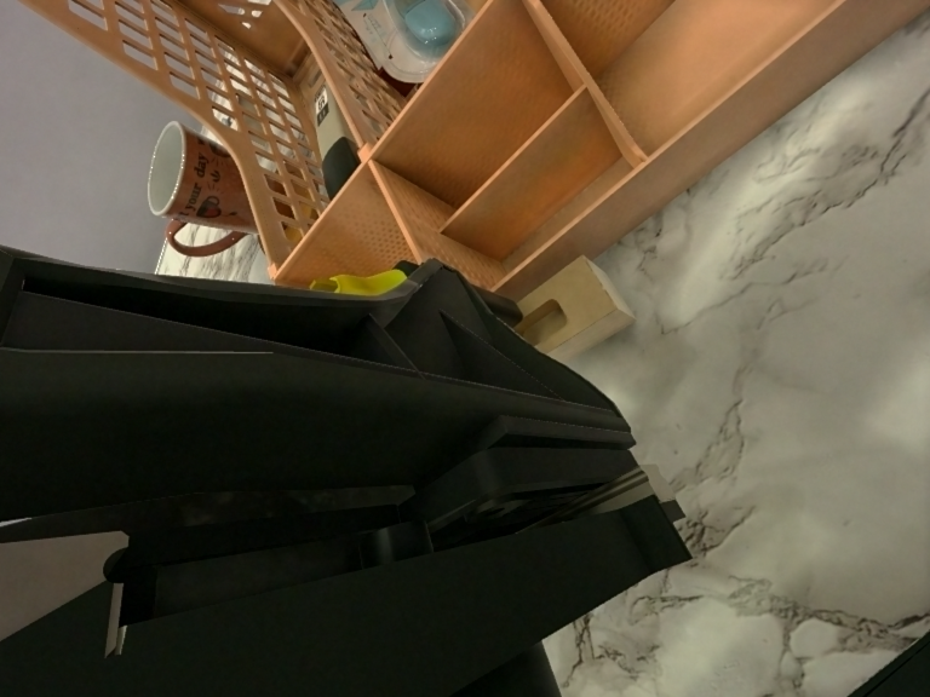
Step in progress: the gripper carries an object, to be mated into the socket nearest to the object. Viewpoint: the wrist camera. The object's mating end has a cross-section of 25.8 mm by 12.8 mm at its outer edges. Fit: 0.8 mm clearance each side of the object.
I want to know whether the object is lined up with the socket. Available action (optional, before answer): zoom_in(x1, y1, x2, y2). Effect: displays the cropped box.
zoom_in(410, 230, 590, 410)
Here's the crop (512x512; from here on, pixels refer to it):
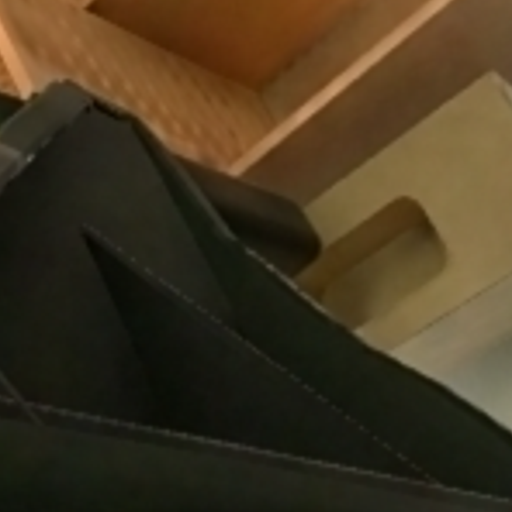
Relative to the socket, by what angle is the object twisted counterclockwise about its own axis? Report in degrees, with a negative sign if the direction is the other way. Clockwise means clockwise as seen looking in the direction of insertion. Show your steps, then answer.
Across its leading end, its midline runs from [209, 314] to [315, 223]
Matched to the socket, that would run from [206, 309] to [318, 228]
So it's rolled about 5° counterclockwise
=> +5
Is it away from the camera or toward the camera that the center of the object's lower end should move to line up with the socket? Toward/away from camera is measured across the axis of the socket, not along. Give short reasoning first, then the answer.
Leading end at [260, 269], socket at [360, 274]
Gap along the axis ≈ 0.5 mm
Pushed straight in, it lands at [262, 270]
Its miss has a component of 96.0 px away from the camera
Scale that way ≈ 5.53 px/mm
Offset = 96.0 / 5.53 = 17.4 mm
=> toward
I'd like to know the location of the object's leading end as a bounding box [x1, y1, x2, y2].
[192, 195, 334, 342]
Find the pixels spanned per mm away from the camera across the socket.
5.9
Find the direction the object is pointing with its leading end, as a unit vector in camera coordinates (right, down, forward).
[0.58, 0.06, 0.81]
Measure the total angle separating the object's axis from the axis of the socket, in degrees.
1 degree
